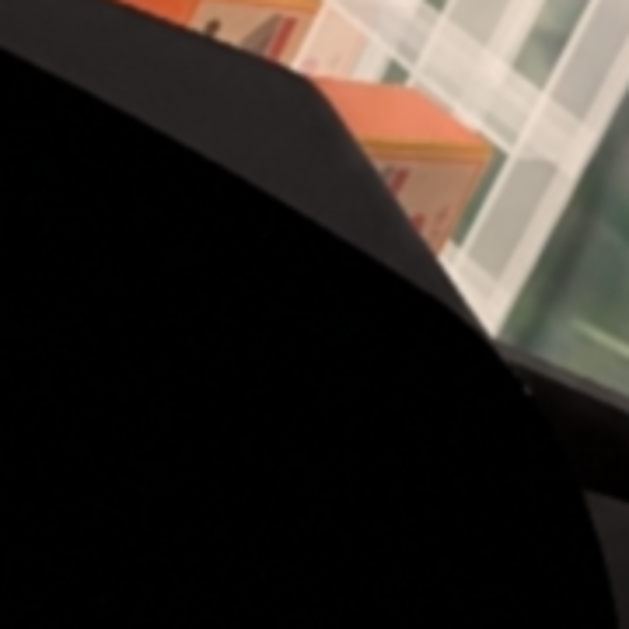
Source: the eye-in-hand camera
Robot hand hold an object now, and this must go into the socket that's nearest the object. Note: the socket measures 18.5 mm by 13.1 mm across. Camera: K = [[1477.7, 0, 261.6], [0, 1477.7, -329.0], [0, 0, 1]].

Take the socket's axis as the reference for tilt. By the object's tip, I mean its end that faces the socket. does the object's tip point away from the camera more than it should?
yes
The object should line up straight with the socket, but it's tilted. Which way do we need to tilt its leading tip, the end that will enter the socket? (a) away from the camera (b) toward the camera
b
